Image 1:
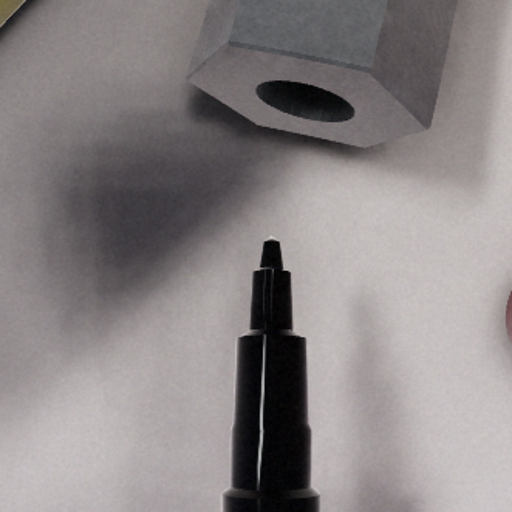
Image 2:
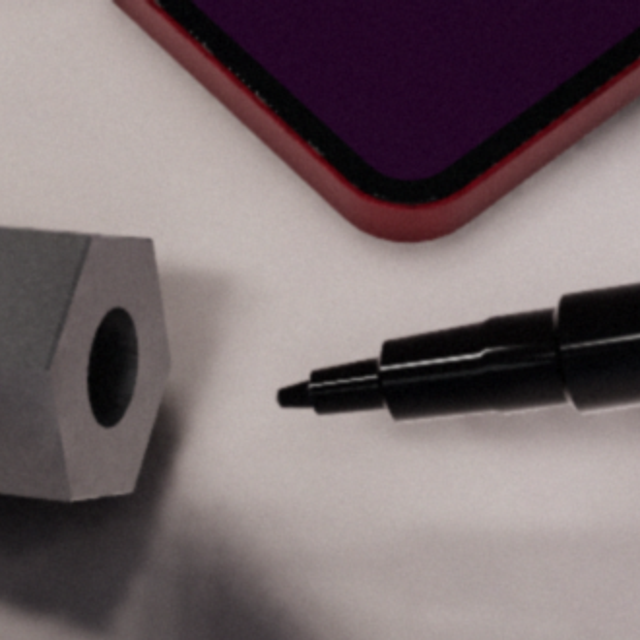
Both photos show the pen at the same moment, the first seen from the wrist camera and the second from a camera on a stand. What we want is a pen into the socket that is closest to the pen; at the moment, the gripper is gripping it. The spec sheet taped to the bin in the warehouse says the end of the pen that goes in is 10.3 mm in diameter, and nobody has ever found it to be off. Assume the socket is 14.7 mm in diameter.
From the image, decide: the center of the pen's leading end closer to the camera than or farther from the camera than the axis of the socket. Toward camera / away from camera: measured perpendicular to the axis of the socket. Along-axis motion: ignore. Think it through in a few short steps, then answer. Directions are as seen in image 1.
Image 1: leading end at (271, 235), socket at (305, 102)
Image 2: leading end at (273, 399), socket at (113, 367)
Let g be the gap along the axis, d the offset away from image 1's camera, and s the offset to the right in image 1
s ≈ 0.2 mm
In image 1 it looks 19.9 mm out along the axis: 0.94 g + 0.34 d = 19.9
In image 2 it looks 1.9 mm across the axis (down is positive): 0.57 d - 0.82 s = 1.9
Solving: g = 19.9 mm, d = 3.6 mm
Answer: farther
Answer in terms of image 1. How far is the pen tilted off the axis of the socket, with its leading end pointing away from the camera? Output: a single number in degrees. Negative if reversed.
5
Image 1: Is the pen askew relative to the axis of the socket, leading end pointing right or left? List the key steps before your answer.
Leading end at (271, 235)
30 mm back along its center line: (271, 444)
If it were straight, that would be at (221, 436)
The difference has a component of 49.5 px right
At about 6.99 px/mm, that's 49.5 / 6.99 = 7.1 mm
Its back end leans asin(7.1 / 30) = 14° that way, so its leading end points left
Answer: left
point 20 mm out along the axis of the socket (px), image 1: (271, 232)
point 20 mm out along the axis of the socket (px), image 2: (266, 383)
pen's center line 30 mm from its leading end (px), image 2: (515, 362)
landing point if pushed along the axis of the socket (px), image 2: (121, 383)
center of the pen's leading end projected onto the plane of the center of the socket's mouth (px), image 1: (304, 110)
